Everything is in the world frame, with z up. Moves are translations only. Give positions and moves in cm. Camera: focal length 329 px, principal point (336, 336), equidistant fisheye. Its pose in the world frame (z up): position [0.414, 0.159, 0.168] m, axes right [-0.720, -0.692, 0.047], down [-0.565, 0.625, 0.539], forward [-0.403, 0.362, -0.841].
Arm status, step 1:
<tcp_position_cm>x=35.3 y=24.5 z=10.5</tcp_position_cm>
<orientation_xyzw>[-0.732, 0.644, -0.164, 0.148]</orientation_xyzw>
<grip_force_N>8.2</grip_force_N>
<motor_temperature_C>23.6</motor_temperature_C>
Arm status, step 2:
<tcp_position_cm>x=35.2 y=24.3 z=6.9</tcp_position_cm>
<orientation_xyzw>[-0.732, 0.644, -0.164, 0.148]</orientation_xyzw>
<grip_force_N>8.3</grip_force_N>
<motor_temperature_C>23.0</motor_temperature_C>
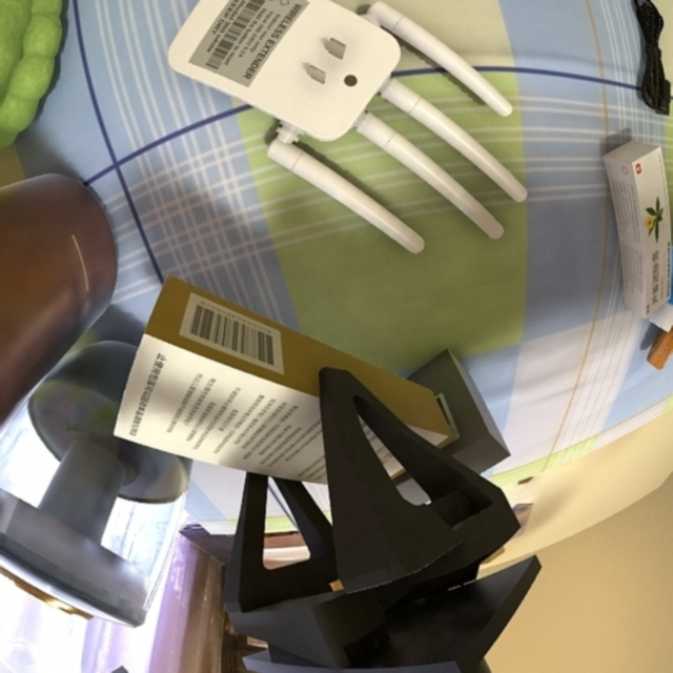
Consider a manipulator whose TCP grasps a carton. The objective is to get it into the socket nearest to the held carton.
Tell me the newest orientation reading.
[-0.732, 0.644, -0.164, 0.148]
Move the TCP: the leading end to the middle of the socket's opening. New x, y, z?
x=34.4 y=24.6 z=6.3
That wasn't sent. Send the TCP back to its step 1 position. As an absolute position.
x=35.3 y=24.5 z=10.5
